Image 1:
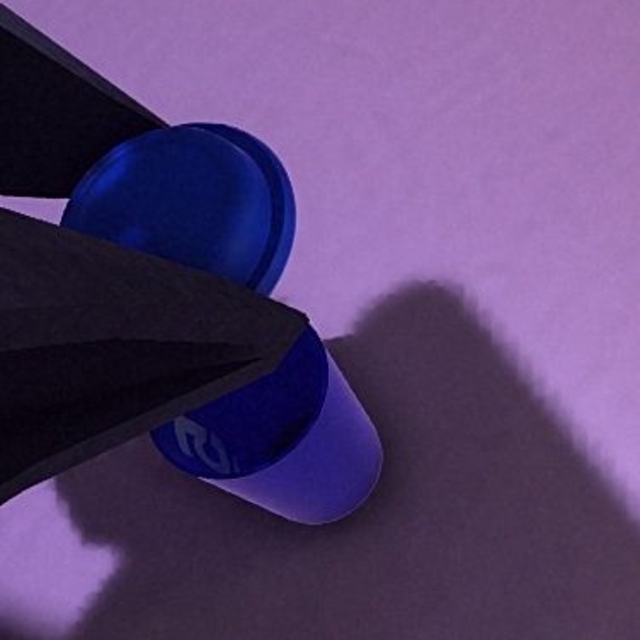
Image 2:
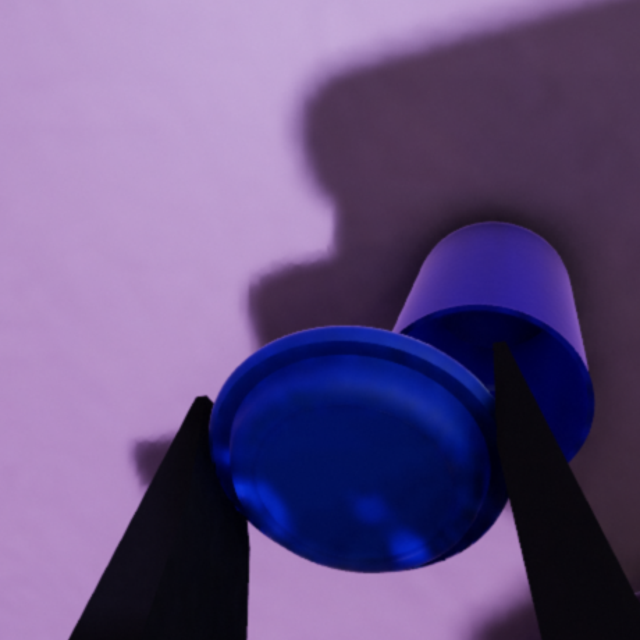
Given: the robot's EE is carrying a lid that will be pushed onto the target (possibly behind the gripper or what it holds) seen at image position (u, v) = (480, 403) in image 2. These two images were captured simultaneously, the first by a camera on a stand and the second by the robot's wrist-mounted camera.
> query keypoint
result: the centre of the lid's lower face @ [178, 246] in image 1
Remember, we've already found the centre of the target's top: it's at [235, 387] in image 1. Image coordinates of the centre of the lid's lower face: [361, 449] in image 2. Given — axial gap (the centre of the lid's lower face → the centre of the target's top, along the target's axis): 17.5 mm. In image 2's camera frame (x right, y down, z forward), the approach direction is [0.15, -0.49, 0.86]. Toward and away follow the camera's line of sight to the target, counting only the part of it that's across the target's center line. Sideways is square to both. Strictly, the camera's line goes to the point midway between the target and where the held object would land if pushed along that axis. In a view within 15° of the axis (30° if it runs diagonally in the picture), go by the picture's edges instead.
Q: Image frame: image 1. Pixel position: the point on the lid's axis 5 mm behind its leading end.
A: [157, 226]

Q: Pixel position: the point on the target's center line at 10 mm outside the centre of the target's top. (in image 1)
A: [202, 358]

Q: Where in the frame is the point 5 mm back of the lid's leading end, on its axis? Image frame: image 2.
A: [355, 475]

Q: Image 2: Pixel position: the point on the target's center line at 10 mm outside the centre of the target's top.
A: [476, 444]

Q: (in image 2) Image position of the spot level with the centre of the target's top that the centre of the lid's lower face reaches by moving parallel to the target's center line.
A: [380, 376]

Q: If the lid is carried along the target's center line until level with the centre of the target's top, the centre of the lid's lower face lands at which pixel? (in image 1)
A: [237, 307]

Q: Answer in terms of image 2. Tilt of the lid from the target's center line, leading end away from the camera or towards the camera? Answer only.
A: Towards

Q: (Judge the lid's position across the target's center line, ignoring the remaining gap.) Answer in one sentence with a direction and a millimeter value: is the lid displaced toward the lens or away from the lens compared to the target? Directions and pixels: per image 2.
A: It is displaced 1.3 mm toward the lens.

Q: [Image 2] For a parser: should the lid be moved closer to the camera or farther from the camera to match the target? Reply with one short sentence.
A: It should be moved farther from the camera.

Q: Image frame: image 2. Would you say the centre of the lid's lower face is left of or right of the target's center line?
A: Left

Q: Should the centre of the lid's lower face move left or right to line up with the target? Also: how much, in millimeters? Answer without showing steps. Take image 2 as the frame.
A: Right, 14.2 mm
